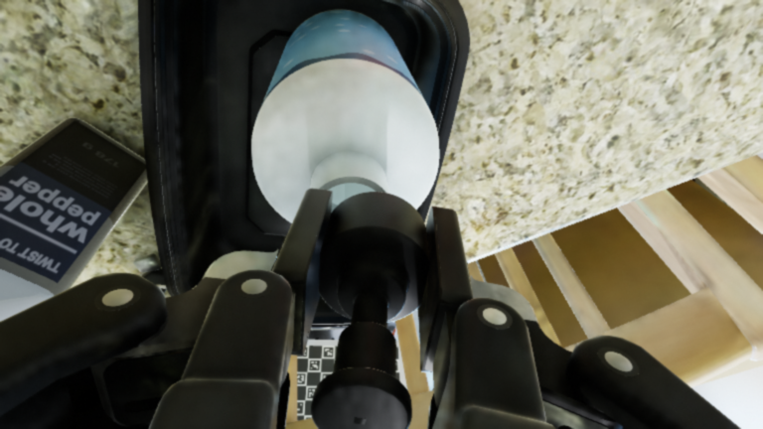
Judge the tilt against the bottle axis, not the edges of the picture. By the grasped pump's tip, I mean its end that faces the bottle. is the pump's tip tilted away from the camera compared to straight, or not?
yes

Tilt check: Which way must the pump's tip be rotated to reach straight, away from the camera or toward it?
The tip must be rotated 7° toward the camera.

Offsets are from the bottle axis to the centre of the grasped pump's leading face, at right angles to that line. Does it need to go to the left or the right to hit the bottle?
left

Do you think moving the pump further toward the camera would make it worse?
No

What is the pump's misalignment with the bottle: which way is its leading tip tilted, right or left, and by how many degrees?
Right, 7 degrees

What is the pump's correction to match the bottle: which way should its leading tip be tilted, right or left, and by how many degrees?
Left, 7 degrees

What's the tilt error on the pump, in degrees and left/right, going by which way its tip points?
7° right
